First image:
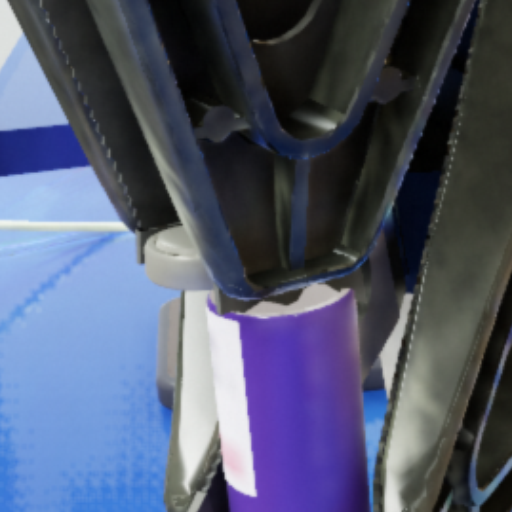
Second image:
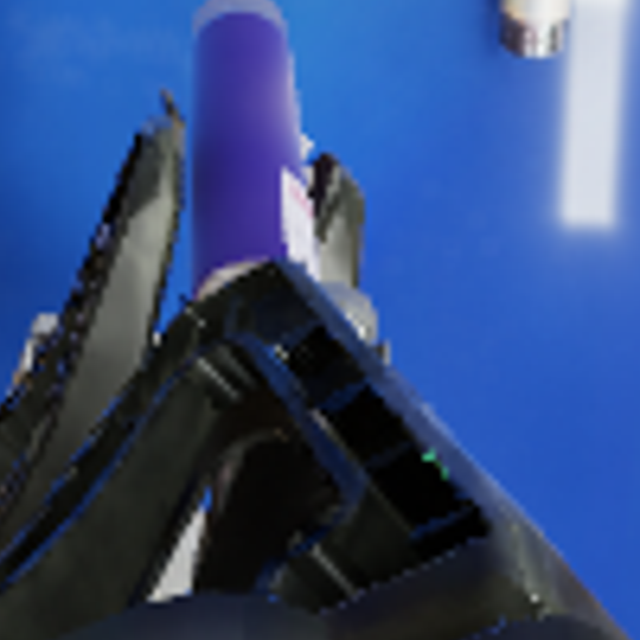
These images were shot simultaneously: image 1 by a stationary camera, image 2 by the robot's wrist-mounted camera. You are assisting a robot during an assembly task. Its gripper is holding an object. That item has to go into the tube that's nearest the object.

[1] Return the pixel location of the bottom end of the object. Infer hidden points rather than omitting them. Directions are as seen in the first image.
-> x=196, y=273
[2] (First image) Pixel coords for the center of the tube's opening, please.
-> x=280, y=289
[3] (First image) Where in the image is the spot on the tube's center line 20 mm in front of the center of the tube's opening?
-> x=255, y=60
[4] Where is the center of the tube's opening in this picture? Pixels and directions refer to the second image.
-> x=256, y=311
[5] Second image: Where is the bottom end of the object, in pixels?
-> x=329, y=317
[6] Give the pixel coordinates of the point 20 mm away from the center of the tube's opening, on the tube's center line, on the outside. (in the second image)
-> x=269, y=447
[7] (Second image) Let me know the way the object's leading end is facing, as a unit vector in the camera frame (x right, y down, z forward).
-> [-0.02, -0.39, 0.92]
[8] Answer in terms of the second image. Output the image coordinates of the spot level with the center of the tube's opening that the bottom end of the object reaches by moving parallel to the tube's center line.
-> x=327, y=302
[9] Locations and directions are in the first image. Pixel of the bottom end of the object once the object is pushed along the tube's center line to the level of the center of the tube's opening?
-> x=200, y=299
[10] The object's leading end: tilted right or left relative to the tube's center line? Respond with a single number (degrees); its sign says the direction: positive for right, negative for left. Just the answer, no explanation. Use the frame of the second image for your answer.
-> 5
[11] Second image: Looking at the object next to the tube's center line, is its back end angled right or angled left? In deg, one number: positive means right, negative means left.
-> -5
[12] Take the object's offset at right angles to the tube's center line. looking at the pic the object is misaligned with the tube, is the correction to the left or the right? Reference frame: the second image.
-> to the left
